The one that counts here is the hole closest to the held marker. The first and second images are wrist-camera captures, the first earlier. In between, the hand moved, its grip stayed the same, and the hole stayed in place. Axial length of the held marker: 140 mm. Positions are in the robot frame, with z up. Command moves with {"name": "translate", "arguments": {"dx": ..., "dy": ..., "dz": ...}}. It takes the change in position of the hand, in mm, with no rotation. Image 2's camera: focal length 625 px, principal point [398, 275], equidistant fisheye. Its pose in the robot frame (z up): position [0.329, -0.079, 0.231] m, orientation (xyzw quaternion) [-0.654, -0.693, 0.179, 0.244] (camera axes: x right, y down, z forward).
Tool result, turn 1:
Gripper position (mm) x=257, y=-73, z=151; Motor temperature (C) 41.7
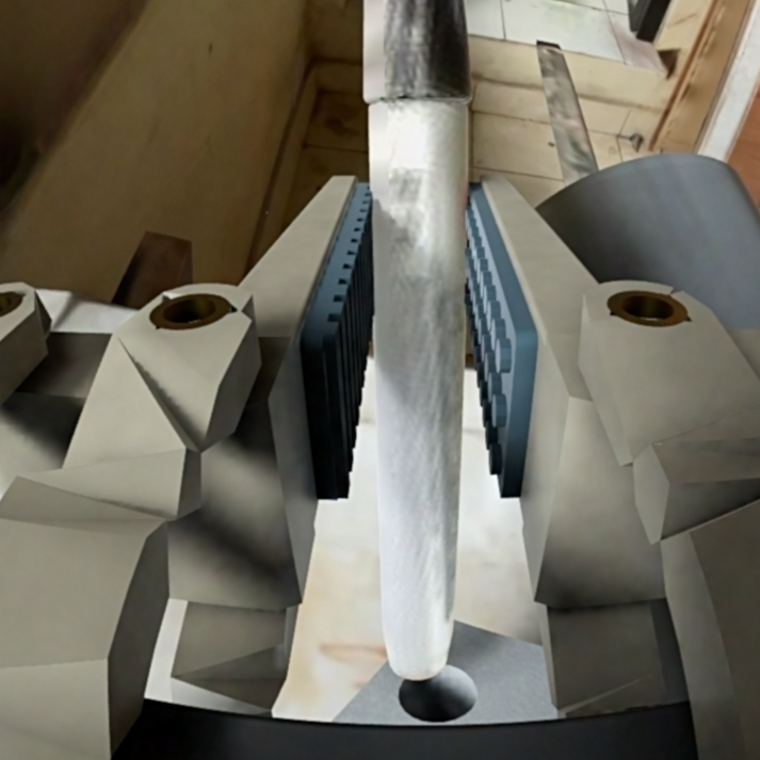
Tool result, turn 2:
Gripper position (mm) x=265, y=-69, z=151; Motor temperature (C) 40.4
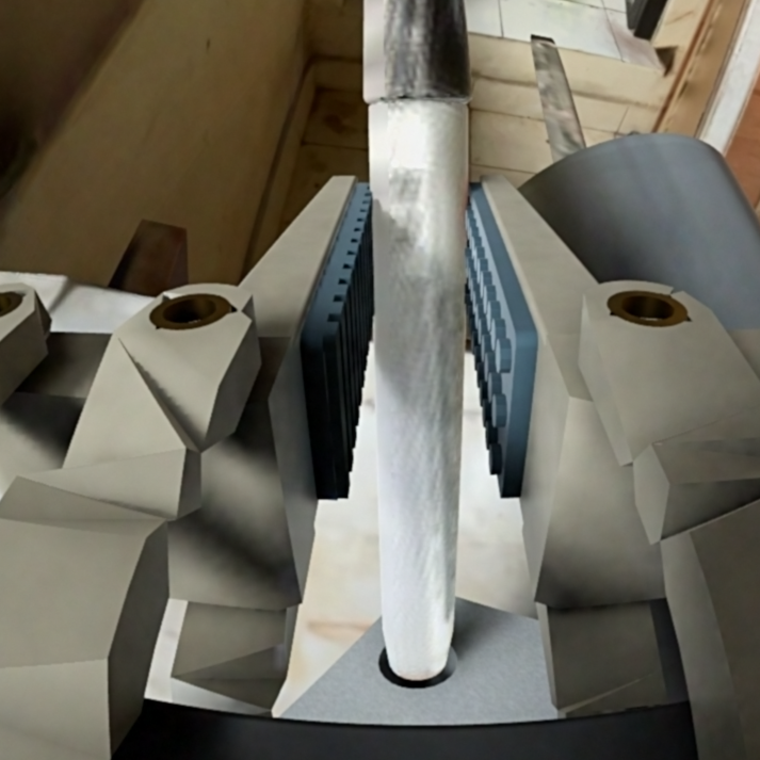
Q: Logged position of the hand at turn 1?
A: x=257, y=-73, z=151
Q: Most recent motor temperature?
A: 40.4 C
